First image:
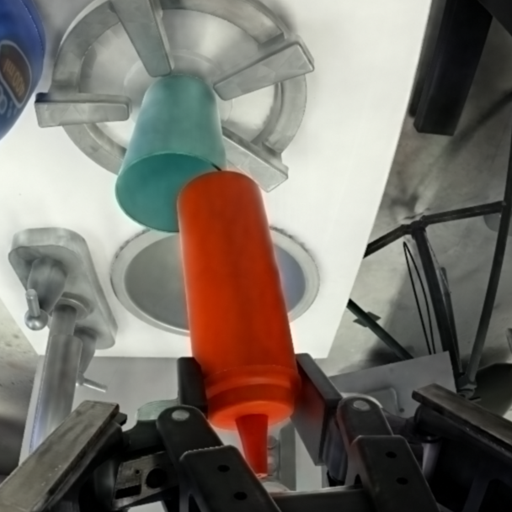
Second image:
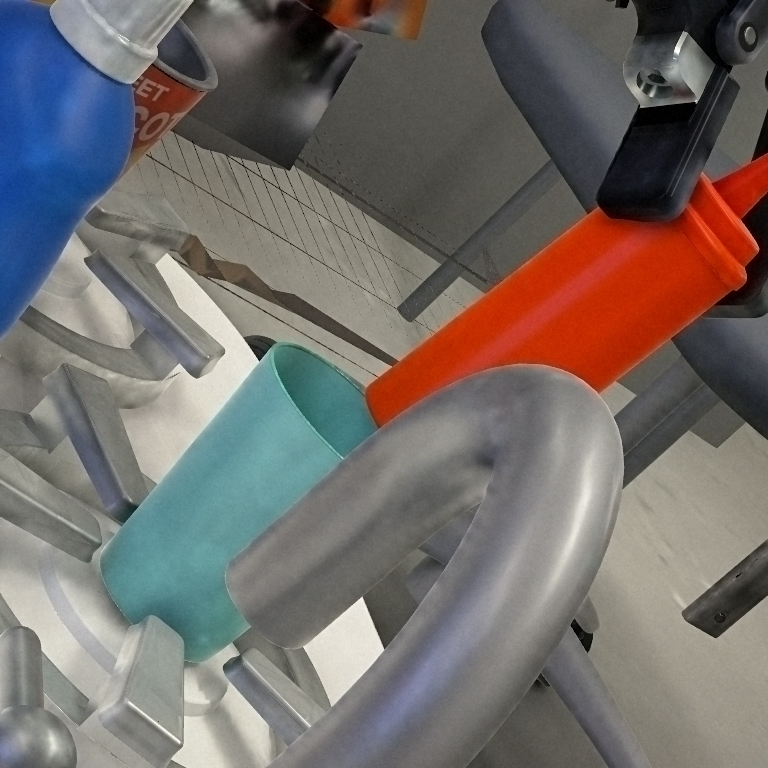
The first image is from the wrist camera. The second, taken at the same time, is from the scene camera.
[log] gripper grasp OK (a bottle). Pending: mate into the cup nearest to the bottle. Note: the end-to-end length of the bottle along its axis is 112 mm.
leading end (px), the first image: (219, 200)
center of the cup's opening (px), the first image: (173, 195)
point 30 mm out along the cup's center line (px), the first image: (168, 251)
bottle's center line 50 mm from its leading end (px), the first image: (235, 302)
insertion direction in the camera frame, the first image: [0.07, -0.87, 0.50]
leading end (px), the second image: (409, 447)
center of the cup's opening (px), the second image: (347, 418)
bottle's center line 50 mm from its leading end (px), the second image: (576, 317)
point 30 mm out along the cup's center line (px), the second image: (437, 331)
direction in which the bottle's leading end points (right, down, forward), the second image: [-0.77, 0.60, 0.22]
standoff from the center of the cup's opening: 2.4 mm
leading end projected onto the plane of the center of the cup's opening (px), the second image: (402, 453)
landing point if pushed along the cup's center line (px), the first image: (219, 195)

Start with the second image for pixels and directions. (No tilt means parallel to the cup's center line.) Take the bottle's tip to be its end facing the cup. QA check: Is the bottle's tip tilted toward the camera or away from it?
The tip is tilted 4° toward the camera.

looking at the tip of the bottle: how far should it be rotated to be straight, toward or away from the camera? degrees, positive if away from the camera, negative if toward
+4°

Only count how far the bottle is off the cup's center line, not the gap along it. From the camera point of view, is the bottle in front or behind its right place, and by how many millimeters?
Behind, 11.9 mm

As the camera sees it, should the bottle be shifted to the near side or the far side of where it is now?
the near side

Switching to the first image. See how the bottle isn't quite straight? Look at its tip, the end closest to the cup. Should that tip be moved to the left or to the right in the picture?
Right

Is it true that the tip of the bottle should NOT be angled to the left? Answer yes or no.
yes

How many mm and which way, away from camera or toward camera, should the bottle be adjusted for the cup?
1.1 mm away from the camera.
